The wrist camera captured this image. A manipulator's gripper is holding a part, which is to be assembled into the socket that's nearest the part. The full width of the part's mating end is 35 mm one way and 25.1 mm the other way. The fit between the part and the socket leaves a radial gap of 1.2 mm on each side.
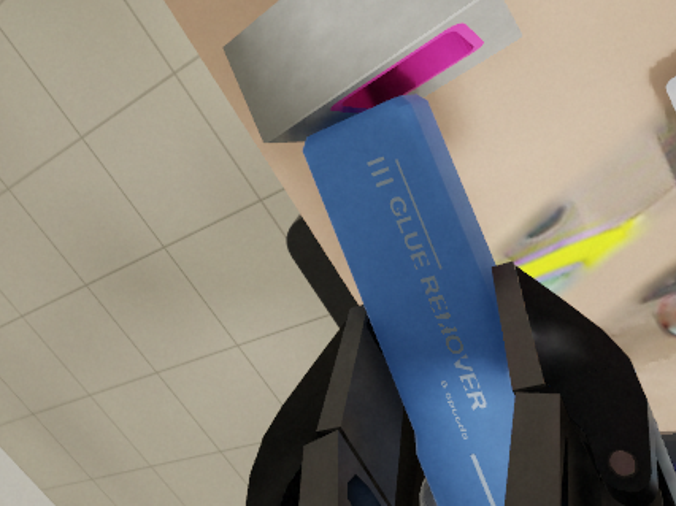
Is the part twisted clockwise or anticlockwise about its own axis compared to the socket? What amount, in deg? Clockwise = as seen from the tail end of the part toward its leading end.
2° clockwise
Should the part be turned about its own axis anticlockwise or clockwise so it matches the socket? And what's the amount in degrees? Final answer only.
2° anticlockwise
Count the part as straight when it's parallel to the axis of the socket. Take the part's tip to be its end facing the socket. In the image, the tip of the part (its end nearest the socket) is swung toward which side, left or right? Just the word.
right
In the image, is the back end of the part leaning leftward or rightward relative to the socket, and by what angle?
Leftward, 5°
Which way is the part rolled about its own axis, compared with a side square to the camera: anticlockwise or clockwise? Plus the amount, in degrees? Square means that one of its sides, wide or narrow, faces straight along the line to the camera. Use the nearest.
22° anticlockwise
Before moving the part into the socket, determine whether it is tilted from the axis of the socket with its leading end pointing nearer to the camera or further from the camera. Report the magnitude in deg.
10° nearer
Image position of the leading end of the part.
(363, 115)
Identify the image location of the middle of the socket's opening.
(409, 75)
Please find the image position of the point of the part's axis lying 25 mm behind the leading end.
(395, 194)
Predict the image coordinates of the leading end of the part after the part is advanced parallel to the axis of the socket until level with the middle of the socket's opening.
(357, 104)
